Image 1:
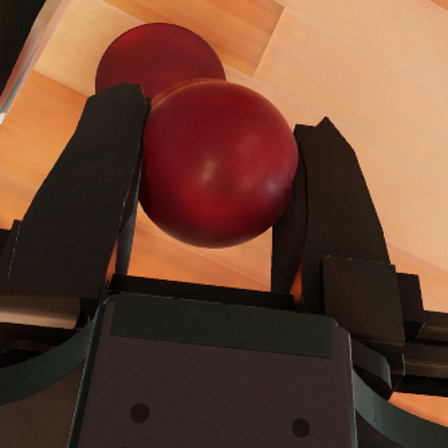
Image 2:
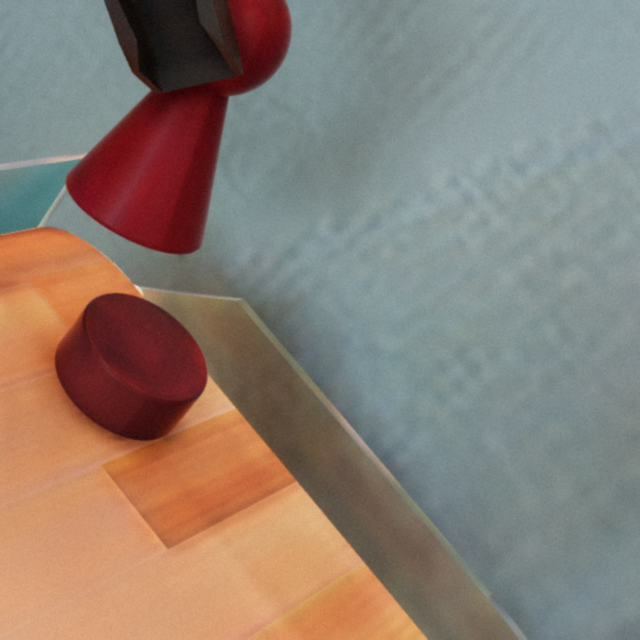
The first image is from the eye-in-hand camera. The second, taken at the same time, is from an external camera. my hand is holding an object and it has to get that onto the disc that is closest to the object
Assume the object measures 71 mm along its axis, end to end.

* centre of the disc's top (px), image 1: (163, 85)
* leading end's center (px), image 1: (206, 154)
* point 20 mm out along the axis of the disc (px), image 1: (175, 71)
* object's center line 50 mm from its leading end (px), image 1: (215, 162)
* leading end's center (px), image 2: (133, 213)
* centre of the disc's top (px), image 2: (148, 345)
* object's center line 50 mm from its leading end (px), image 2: (220, 45)
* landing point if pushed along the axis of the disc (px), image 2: (67, 301)
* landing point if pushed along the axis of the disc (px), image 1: (180, 167)
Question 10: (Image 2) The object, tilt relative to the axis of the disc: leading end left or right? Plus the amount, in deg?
right, 9°
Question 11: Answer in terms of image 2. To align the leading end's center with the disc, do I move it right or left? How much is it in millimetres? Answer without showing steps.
right, 25 mm
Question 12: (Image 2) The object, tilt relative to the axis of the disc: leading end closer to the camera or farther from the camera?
closer
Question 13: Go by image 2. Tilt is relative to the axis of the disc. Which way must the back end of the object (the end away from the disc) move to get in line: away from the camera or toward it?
Toward it
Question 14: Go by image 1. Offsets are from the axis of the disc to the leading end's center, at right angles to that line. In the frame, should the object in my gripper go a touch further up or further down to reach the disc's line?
up
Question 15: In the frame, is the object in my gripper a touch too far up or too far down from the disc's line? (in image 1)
down
